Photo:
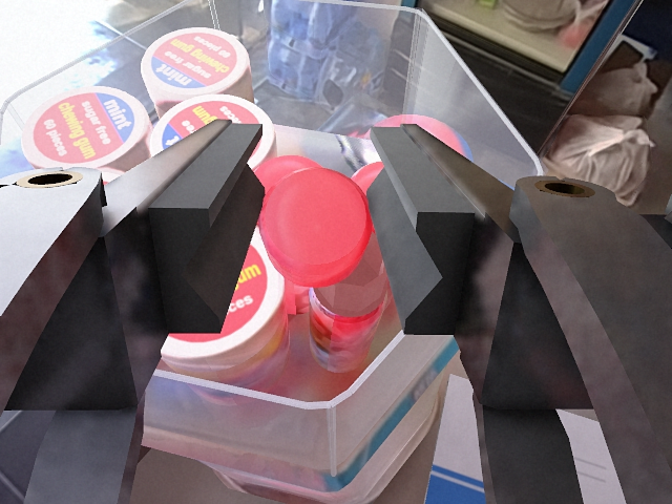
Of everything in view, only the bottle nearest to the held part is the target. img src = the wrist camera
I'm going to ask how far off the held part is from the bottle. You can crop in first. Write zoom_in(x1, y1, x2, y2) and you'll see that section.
zoom_in(150, 90, 440, 380)
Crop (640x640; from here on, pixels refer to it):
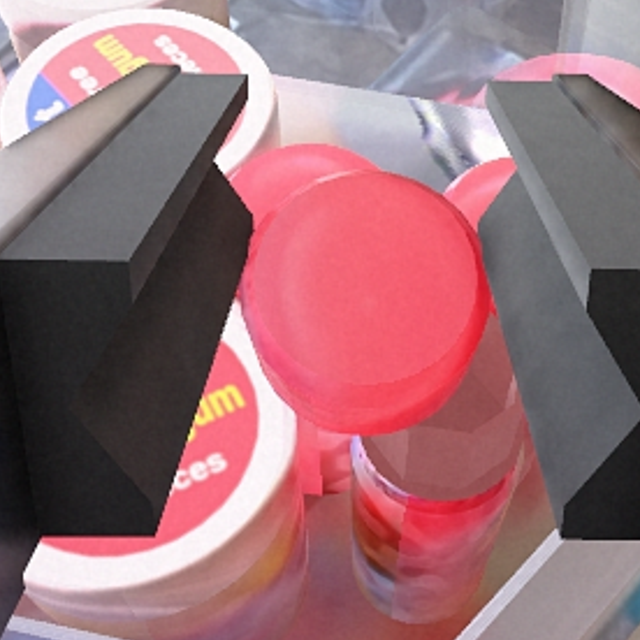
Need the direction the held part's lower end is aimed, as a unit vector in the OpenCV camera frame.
[-0.05, 0.26, 0.96]
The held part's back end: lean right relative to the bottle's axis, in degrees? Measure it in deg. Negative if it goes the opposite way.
+1
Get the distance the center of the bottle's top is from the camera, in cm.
14.6 cm
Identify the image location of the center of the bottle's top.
(450, 369)
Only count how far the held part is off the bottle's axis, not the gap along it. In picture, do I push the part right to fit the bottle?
Yes
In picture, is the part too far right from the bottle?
No
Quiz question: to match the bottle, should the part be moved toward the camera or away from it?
Away from it
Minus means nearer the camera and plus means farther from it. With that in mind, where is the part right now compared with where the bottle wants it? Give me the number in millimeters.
-3.2 mm
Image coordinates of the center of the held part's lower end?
(365, 327)
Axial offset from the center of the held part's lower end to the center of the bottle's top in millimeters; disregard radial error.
14.8 mm
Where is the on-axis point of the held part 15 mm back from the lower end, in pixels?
(365, 289)
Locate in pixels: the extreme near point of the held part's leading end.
(352, 436)
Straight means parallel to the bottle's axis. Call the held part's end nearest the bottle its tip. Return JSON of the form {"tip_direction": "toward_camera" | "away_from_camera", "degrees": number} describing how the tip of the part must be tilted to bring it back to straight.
{"tip_direction": "toward_camera", "degrees": 14}
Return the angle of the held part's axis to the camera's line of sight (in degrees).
17°
